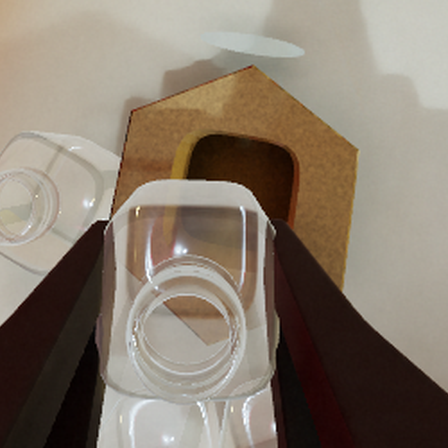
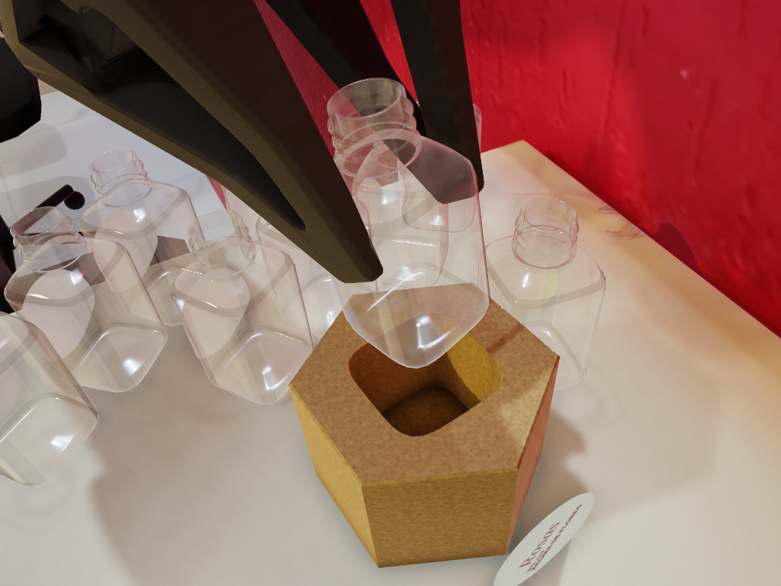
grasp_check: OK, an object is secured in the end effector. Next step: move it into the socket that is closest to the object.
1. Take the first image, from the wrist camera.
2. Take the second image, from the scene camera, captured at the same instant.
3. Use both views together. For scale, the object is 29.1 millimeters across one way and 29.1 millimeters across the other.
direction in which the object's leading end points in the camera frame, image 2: [0.19, 0.68, 0.71]
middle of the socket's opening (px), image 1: [231, 198]

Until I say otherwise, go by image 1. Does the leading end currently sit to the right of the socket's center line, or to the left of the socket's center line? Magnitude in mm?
9 mm left
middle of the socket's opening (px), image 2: [424, 369]

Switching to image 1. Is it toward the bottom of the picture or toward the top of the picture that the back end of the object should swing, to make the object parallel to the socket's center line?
up
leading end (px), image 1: [192, 245]
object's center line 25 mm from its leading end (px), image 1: [190, 274]
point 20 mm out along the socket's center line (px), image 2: [421, 310]

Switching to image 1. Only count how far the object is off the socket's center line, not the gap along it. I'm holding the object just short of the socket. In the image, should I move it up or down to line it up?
up

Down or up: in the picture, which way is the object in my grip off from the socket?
down
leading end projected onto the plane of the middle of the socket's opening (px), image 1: [194, 242]
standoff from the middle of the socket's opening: 5 mm
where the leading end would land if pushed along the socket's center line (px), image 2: [419, 328]
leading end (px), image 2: [418, 315]

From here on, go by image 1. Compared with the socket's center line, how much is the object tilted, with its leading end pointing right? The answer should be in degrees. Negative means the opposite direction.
-6

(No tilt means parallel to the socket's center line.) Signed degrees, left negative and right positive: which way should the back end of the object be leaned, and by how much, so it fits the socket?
-6°

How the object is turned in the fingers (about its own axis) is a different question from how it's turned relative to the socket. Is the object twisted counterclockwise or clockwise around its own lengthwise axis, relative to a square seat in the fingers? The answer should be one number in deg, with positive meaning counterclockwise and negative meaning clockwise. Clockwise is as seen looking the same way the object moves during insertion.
-1

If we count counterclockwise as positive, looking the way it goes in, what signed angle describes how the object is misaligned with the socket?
8°

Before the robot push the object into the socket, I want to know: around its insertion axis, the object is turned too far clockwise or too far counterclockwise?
Too far counterclockwise

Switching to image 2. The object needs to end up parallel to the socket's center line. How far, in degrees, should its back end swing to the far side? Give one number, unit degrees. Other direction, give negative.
1
